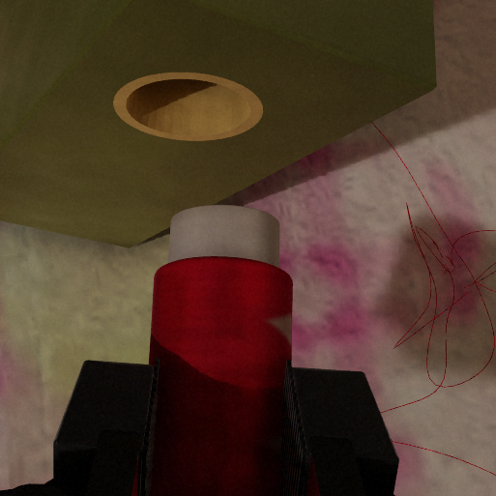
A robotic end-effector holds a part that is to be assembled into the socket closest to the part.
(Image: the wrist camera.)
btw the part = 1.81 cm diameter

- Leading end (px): (225, 223)
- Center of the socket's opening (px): (187, 109)
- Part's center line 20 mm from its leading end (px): (219, 373)
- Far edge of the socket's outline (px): (187, 135)
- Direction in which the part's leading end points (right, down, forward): [0.06, -0.94, 0.32]
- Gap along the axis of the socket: 20.4 mm
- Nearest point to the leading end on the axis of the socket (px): (179, 237)
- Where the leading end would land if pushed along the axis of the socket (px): (231, 87)
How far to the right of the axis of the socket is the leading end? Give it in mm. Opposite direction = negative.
+6.2
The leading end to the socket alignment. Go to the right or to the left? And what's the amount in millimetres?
6.2 mm left
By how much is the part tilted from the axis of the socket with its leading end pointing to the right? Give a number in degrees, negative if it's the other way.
0
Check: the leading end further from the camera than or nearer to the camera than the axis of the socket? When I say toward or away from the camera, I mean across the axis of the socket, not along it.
Nearer
